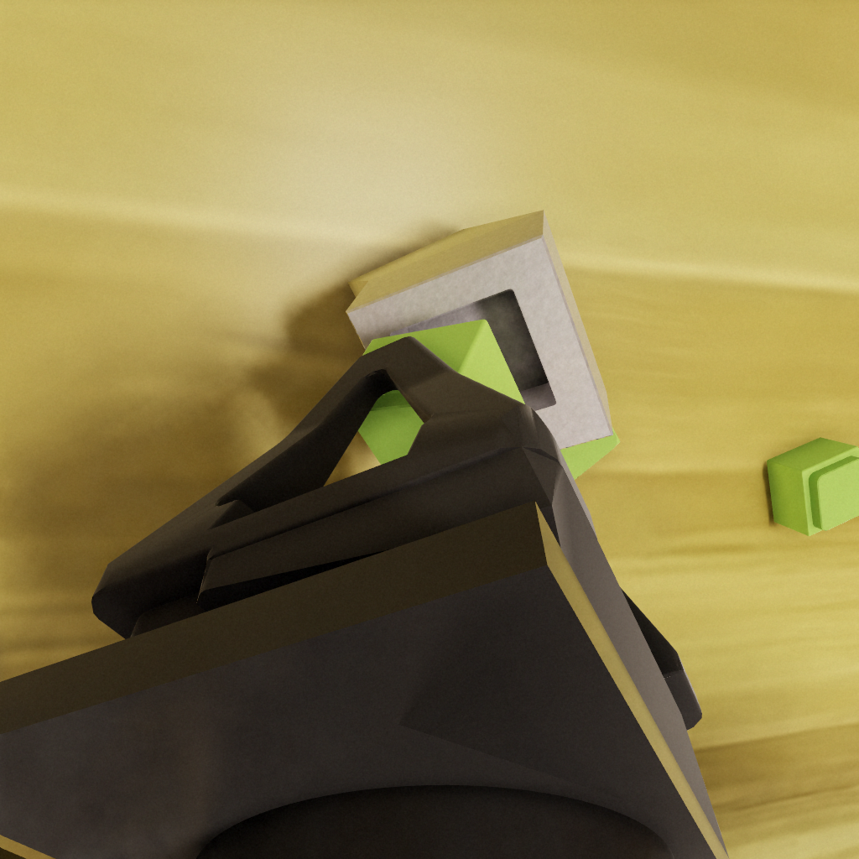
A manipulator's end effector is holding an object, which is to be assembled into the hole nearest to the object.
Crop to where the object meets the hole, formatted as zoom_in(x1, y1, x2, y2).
zoom_in(350, 200, 730, 580)
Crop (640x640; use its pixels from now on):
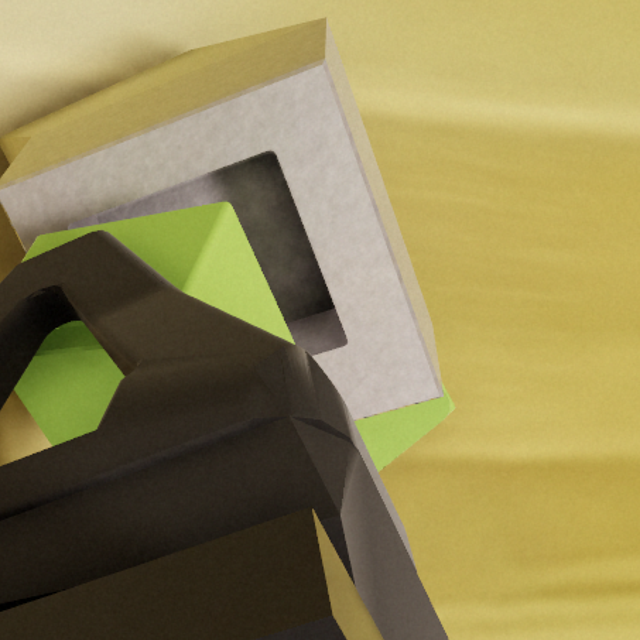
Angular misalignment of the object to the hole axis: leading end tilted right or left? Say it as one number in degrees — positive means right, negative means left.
8
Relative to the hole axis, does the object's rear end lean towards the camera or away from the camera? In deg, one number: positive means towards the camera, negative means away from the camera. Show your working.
If it were straight, the object would be seen about 27° from end-on
It's seen about 46° from end-on
Its rear end leans 46 - 27 = 19° away from the camera, so its leading end points towards the camera
So: -19
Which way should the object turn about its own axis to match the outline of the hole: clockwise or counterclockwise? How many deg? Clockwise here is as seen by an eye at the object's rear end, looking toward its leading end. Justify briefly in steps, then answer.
Across its leading end, its midline runs from (84, 316) to (272, 291)
Matched to the hole, that would run from (85, 319) to (271, 288)
So it's rolled about 2° clockwise
So: counterclockwise, 2 degrees
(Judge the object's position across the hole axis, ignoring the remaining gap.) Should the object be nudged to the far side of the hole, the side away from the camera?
Yes
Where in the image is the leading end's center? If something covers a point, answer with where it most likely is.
(173, 304)
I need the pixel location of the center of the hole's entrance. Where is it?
(208, 285)
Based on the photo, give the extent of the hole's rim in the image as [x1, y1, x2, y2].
[65, 148, 349, 403]
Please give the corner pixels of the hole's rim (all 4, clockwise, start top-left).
(65, 225), (273, 148), (349, 344), (153, 403)
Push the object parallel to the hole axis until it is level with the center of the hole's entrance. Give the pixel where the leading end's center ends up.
(182, 273)
